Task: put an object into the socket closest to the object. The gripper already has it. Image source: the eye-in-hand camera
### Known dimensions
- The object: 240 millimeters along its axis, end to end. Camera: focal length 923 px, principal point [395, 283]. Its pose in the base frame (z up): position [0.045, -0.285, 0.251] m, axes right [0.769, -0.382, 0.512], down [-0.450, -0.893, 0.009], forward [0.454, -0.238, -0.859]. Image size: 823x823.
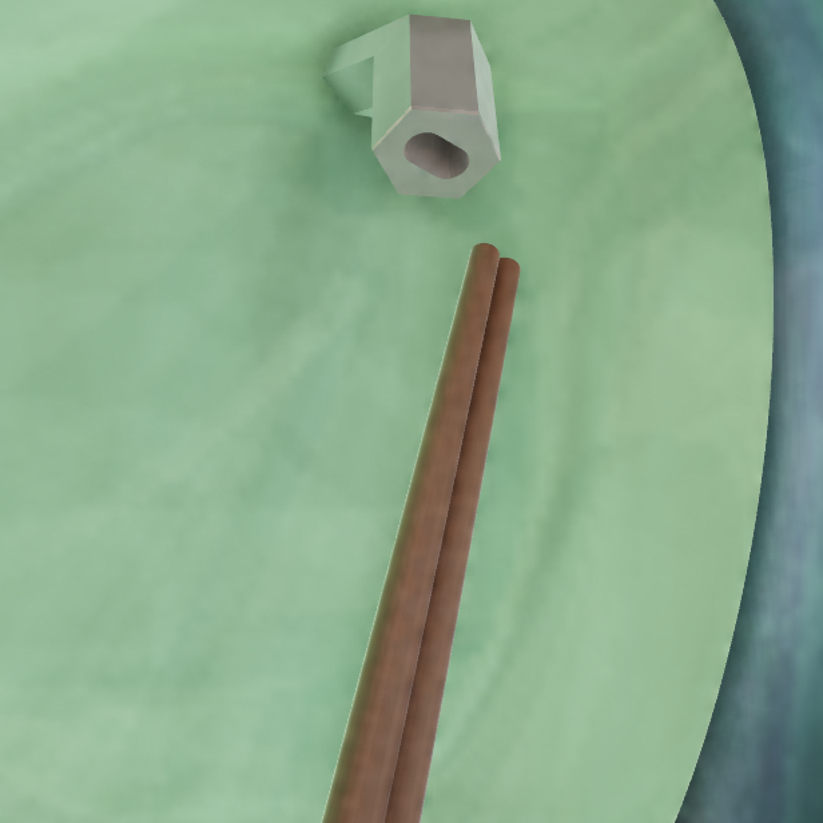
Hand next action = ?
Tilt the object's tail end 14° right, pivoting on its leading end. Move the object 7.3 mm left and 5.6 mm to the near side. Then guide it straight in.
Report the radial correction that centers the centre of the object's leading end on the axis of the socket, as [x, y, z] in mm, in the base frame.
[-6.3, 6.7, -1.0]
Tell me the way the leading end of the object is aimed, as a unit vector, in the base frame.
[0.80, 0.45, -0.40]
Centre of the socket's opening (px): [436, 156]
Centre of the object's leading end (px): [496, 257]
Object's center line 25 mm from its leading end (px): [462, 412]
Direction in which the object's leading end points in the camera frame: [0.23, -0.76, 0.60]
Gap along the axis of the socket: 15.5 mm
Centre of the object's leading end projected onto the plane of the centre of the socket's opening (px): [488, 180]
